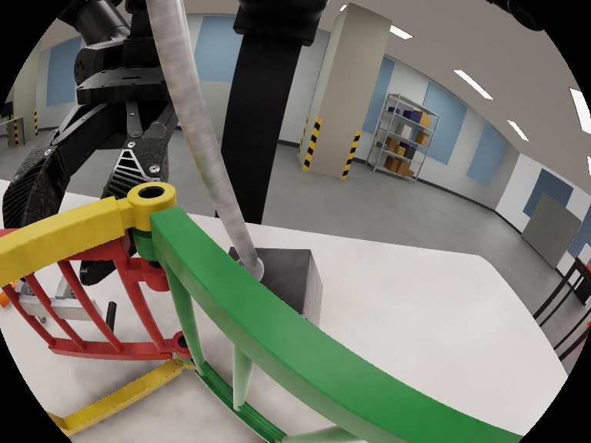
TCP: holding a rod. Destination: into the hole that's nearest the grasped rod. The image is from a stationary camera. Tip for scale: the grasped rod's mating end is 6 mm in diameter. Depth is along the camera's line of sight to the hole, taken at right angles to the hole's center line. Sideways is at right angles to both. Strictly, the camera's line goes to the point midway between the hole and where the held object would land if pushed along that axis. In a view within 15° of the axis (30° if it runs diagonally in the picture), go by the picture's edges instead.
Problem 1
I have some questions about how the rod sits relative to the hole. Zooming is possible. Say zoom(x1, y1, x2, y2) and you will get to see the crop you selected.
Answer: zoom(200, 220, 310, 330)
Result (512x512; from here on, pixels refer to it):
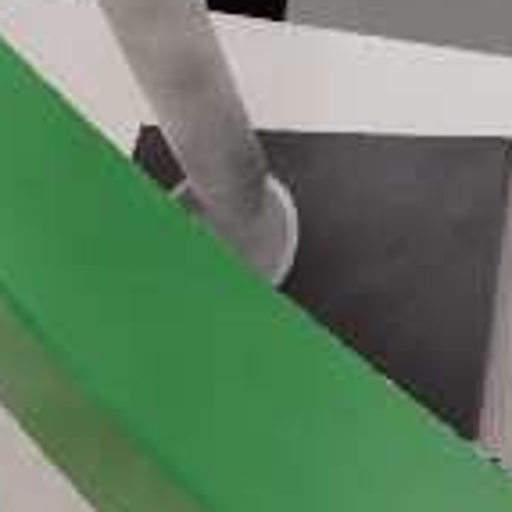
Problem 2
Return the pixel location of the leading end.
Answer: (243, 205)
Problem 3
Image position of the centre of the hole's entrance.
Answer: (219, 239)
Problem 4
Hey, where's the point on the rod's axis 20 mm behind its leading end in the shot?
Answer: (174, 54)
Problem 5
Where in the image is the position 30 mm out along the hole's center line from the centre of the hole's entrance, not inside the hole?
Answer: (14, 40)
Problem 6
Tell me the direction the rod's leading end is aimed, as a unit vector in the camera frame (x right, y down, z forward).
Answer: [0.06, 0.64, 0.77]
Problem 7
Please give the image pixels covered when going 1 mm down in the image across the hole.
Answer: 12.3
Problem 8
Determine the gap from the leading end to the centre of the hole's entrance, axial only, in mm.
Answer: 0.9 mm
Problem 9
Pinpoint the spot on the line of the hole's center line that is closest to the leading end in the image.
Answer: (214, 235)
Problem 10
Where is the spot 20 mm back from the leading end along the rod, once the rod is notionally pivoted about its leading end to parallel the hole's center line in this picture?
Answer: (127, 79)
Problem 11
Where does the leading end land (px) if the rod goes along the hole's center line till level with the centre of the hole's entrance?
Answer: (248, 210)
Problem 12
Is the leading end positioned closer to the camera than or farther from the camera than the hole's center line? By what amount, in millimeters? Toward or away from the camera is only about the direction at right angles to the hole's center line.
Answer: 0.0 mm
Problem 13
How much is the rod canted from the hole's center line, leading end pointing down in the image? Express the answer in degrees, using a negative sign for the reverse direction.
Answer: +10
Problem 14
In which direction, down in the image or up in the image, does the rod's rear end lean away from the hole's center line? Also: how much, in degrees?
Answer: up, 10°
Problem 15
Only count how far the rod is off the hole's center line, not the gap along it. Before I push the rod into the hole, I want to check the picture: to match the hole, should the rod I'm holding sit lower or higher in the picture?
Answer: lower
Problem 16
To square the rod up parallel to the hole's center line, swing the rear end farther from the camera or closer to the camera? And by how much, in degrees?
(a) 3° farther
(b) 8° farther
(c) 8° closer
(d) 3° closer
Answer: a
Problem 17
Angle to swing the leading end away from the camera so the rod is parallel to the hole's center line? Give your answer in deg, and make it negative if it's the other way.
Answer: -3
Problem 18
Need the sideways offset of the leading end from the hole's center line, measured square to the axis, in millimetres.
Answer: 3.4 mm
